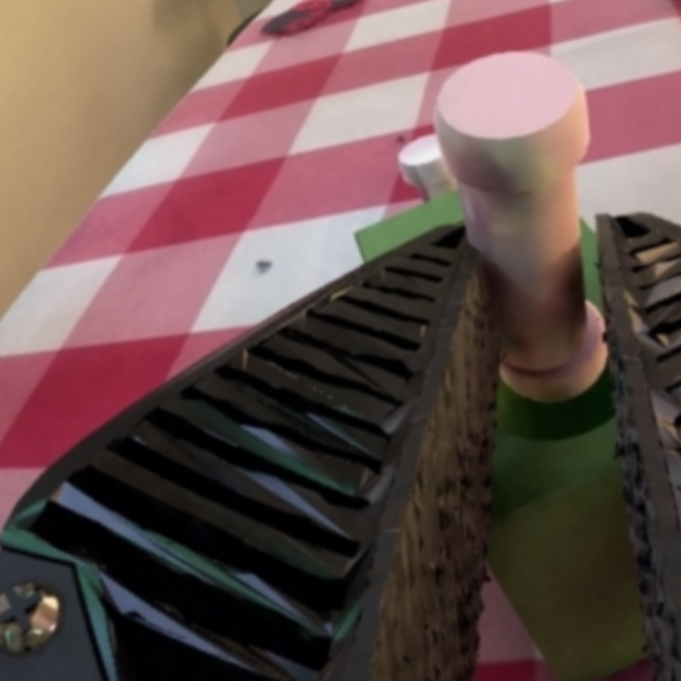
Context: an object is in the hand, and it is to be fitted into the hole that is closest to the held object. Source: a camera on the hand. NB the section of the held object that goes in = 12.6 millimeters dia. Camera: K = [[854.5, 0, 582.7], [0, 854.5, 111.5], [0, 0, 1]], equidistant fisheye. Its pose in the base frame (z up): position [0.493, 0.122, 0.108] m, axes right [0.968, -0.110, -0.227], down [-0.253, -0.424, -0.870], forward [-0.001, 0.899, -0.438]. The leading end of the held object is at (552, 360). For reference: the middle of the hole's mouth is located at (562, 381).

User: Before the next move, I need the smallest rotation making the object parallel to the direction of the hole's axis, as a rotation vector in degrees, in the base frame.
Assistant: [-14, -8, 0]
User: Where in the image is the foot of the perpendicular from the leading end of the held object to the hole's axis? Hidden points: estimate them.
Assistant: (558, 369)
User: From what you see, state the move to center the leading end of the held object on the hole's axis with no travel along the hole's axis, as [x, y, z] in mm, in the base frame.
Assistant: [0.5, -1.6, 0.0]
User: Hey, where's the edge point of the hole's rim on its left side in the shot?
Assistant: (487, 406)
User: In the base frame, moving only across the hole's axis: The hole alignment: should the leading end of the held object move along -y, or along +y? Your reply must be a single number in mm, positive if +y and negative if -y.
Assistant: -1.6
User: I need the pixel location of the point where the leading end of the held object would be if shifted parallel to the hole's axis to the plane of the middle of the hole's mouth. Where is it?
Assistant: (556, 373)
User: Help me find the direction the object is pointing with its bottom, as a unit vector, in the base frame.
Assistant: [-0.14, 0.25, -0.96]
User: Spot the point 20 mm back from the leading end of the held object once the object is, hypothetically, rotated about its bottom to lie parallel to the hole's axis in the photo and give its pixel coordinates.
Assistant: (503, 220)
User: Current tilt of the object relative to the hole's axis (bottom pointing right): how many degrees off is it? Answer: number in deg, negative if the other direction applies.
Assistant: -6
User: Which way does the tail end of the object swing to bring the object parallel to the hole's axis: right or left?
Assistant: Left
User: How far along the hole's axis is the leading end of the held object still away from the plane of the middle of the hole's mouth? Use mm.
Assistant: 2.0 mm
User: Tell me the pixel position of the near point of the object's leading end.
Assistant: (567, 406)
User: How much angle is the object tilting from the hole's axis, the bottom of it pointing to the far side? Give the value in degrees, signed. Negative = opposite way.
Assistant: 15
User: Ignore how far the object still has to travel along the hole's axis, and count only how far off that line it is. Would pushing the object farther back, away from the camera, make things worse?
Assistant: Yes
